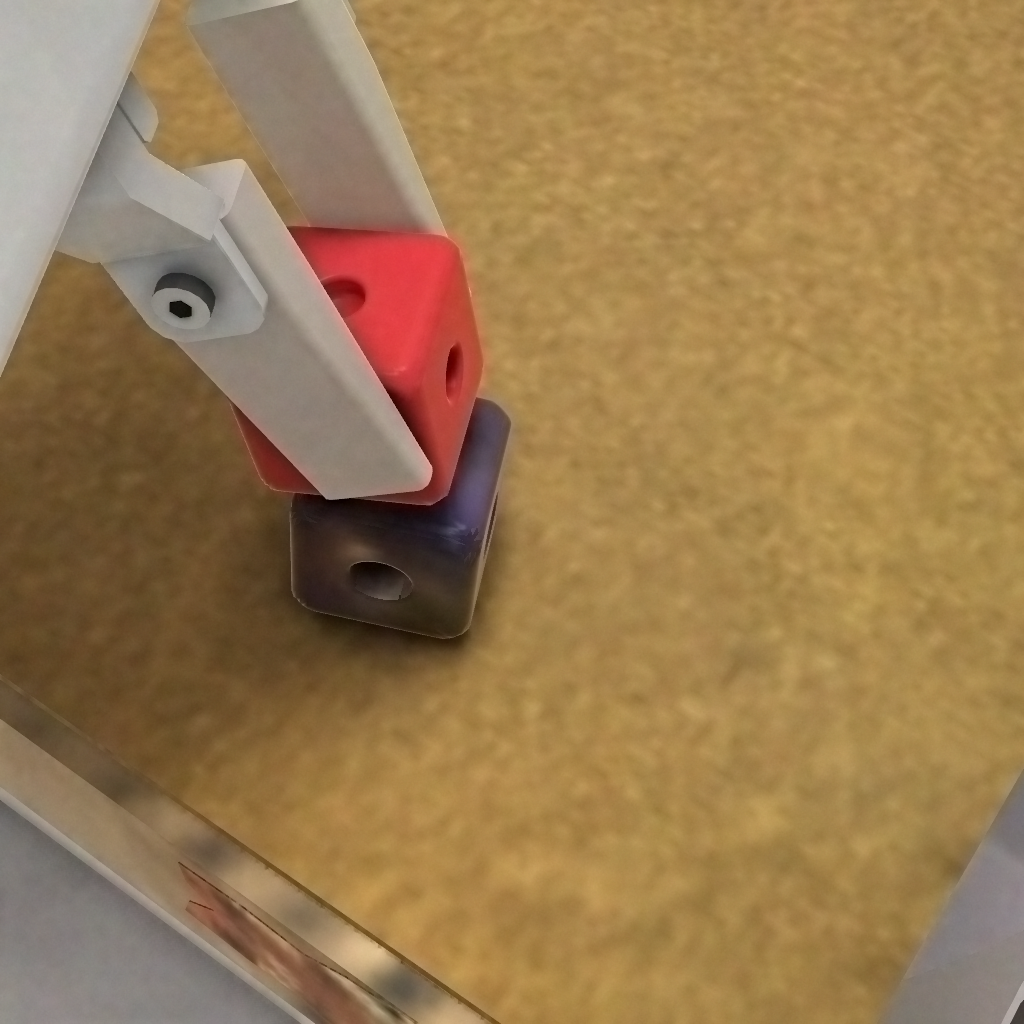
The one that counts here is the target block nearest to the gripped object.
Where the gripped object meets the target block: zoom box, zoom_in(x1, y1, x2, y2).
zoom_in(130, 180, 580, 630)
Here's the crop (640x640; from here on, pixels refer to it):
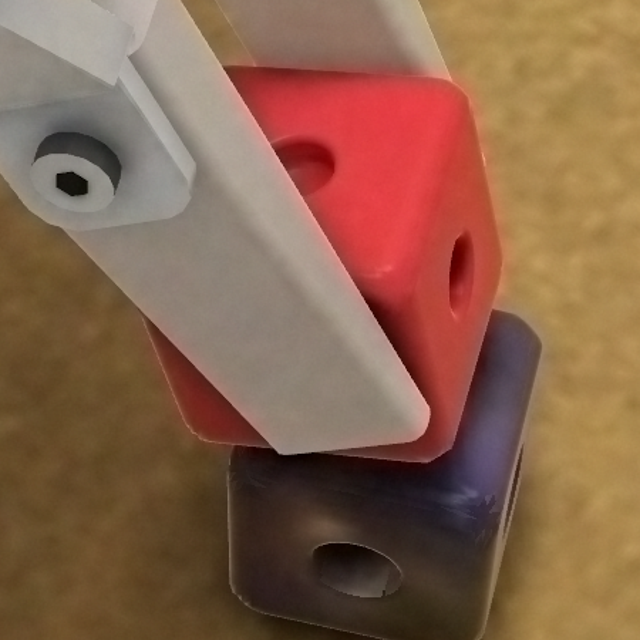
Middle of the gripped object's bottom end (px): [351, 353]
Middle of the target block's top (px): [390, 385]
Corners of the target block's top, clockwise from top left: [294, 261], [543, 312], [493, 519], [227, 463]
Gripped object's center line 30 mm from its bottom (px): [301, 186]
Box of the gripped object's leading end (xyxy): [189, 244, 508, 472]
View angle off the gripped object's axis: 41°
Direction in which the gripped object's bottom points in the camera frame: [0.13, 0.59, 0.80]
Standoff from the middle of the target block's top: 6.4 mm
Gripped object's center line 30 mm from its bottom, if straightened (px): [358, 190]
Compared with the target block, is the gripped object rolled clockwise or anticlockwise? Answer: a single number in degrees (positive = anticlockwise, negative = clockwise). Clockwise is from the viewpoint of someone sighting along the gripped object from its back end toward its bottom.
-1
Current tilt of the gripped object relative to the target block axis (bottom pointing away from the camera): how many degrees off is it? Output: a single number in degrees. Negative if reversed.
-1
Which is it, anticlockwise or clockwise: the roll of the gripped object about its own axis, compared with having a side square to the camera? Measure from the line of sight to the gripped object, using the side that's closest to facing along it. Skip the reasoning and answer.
Clockwise
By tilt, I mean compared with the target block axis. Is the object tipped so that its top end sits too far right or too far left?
left
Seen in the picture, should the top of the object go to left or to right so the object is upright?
right
